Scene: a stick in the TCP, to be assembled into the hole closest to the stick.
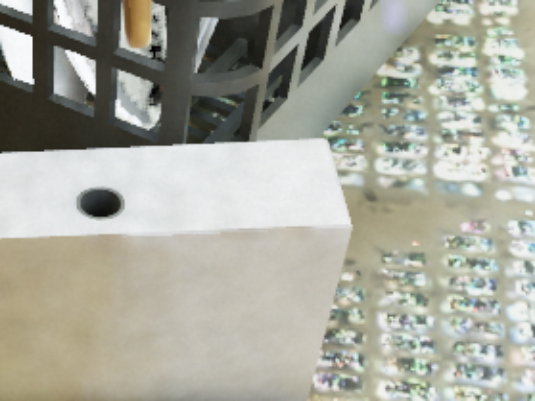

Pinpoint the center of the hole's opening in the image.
[100, 203]
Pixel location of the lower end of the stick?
[138, 41]
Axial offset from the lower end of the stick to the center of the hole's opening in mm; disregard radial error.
28.2 mm
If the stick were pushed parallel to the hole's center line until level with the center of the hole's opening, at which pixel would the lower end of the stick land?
[126, 211]
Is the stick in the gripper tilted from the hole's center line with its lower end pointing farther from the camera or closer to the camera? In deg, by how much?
1 deg closer
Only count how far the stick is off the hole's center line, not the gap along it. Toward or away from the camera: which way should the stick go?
Away from the camera
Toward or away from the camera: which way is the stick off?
Toward the camera
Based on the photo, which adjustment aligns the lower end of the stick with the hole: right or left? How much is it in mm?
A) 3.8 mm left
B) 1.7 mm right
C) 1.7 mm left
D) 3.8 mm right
A
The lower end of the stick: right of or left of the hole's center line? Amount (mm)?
3.8 mm right
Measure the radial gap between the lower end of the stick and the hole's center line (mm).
4.2
